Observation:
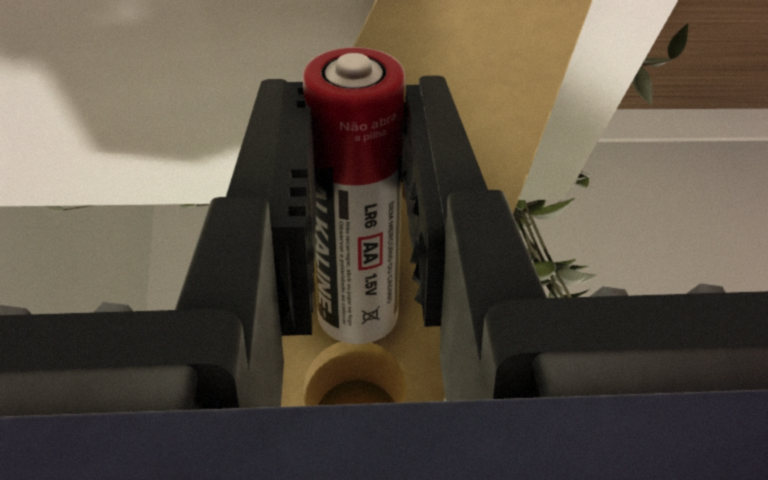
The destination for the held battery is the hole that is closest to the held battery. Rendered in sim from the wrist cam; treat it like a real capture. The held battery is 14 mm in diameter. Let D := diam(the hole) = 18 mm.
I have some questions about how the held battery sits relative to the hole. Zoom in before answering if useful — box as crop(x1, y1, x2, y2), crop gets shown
crop(170, 20, 630, 480)
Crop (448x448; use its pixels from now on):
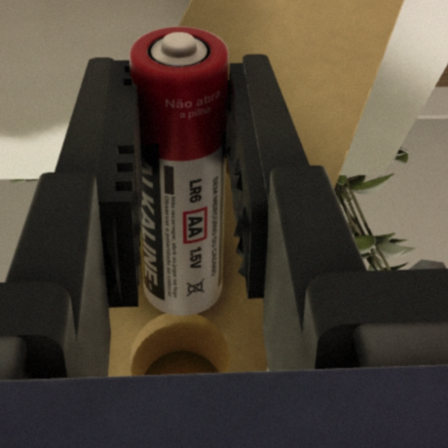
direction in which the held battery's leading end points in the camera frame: [-0.01, 0.75, 0.67]
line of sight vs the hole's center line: 13.1 deg
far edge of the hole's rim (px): (177, 311)
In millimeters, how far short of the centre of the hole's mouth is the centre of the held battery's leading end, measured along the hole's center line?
Can't tell exactly from nearly end-on: probably 0 to 14 mm. A side view would settle it.
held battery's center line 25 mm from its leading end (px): (181, 181)
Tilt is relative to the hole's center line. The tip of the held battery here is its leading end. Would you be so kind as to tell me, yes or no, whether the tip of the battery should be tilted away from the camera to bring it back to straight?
Yes
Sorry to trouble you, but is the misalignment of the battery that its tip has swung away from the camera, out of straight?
No
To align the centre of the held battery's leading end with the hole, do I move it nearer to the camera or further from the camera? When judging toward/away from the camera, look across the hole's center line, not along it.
nearer
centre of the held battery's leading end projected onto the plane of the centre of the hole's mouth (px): (183, 297)
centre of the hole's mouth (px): (179, 359)
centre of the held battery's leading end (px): (183, 288)
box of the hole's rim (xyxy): [129, 311, 229, 410]
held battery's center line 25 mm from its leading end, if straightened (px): (181, 237)
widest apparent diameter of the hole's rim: 100 px
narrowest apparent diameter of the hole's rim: 98 px
